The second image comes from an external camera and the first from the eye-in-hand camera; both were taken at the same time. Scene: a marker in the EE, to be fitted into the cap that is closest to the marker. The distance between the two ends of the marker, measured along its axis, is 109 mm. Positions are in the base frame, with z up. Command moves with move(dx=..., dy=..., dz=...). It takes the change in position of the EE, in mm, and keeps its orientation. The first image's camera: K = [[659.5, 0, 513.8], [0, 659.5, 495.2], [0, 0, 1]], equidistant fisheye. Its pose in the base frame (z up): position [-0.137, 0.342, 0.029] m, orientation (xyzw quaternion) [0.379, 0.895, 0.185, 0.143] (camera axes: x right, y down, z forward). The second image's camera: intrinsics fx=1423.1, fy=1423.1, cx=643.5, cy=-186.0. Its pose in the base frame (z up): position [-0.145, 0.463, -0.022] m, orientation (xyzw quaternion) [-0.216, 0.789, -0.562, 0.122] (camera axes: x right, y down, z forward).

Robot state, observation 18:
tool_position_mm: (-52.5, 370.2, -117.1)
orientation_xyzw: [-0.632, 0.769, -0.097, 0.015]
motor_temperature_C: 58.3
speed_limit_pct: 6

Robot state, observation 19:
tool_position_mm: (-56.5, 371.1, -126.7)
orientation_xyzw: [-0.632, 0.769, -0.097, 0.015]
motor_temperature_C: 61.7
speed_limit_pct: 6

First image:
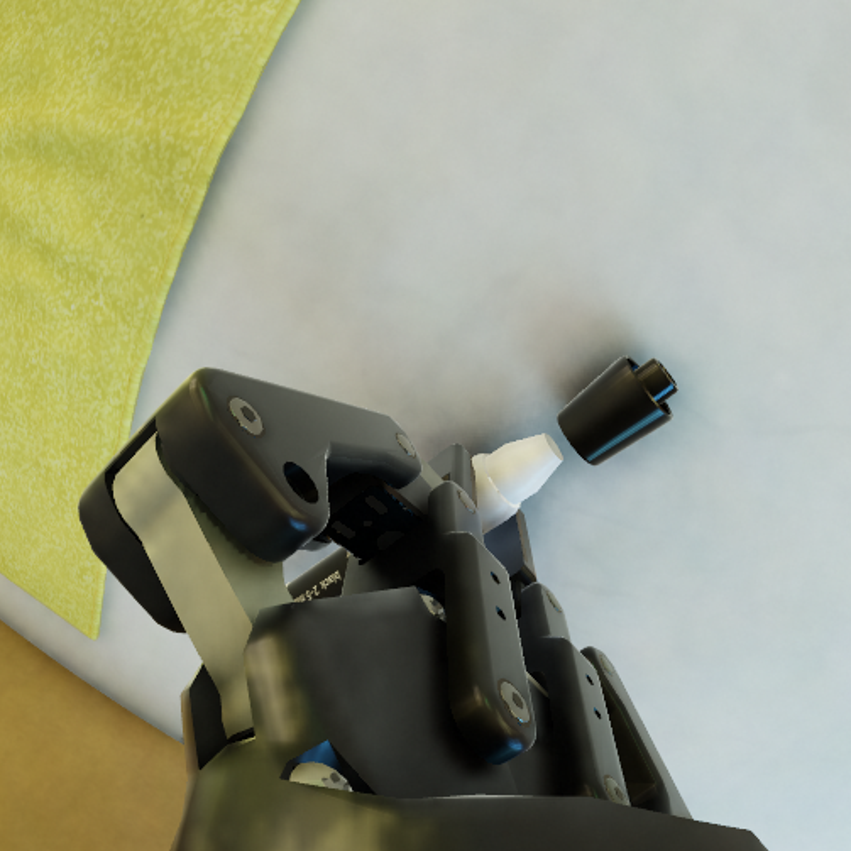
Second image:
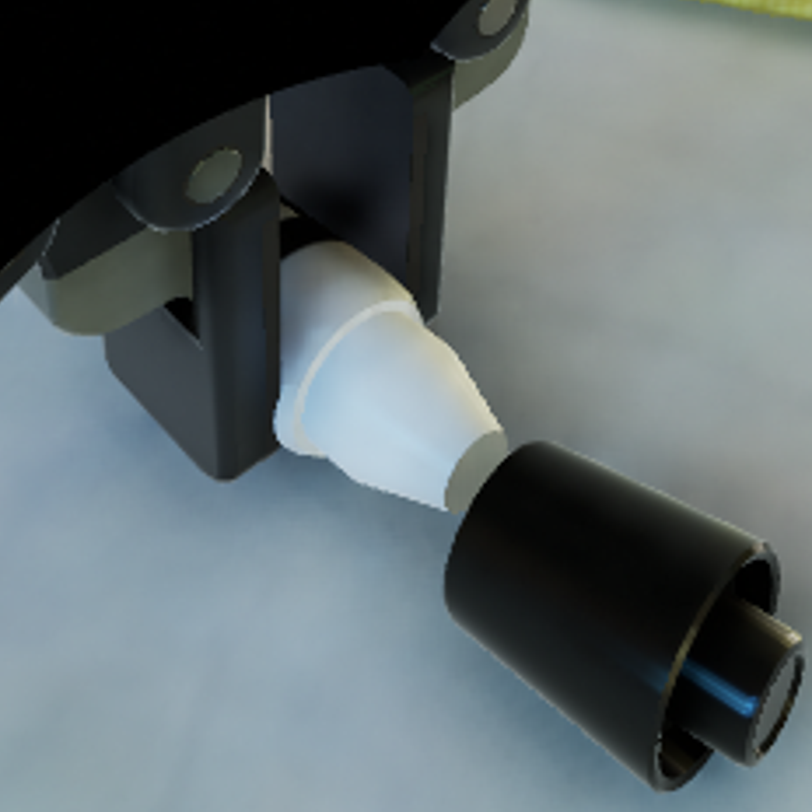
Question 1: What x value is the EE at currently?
-56.5
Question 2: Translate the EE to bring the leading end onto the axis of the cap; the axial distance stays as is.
move(dx=0.3, dy=2.5, dz=-1.2)
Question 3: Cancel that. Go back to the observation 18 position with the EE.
move(dx=4.0, dy=-0.9, dz=9.6)
